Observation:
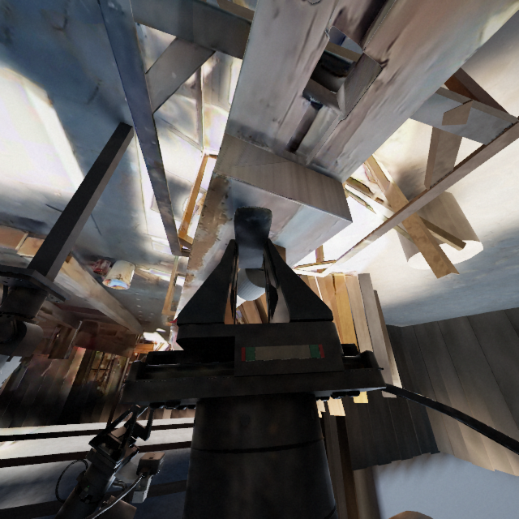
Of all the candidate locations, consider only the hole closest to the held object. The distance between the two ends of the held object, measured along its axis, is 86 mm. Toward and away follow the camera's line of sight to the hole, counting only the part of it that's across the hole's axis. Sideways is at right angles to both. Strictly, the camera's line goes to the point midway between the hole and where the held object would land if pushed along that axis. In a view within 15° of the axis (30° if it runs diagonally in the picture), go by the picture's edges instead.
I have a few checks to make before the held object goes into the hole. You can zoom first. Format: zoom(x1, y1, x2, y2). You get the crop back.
zoom(190, 180, 310, 300)
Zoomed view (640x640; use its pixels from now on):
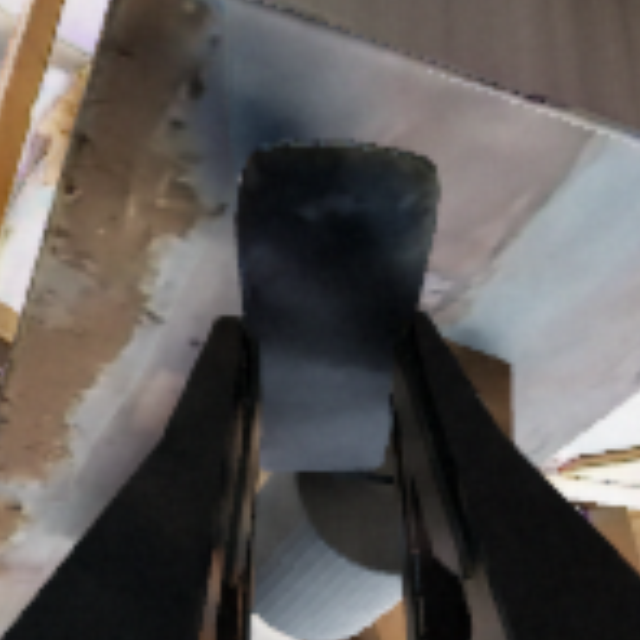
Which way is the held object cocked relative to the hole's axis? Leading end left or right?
Right
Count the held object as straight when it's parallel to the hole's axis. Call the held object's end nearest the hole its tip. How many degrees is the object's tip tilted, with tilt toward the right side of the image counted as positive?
14°
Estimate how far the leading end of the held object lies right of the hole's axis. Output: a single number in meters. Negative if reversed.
-0.0110
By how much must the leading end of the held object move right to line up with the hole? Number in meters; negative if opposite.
0.0110
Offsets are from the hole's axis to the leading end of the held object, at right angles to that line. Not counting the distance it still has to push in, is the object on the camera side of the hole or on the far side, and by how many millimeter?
On the camera side, 10.7 mm.
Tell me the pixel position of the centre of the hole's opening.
[389, 479]
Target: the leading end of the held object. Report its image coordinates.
[320, 469]
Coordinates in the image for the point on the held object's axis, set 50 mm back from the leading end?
[329, 319]
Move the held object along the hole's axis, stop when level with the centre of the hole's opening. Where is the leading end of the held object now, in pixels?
[313, 477]
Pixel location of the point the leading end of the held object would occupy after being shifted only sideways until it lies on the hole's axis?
[397, 471]
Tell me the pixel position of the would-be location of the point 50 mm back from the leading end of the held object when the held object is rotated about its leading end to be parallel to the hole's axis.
[430, 331]
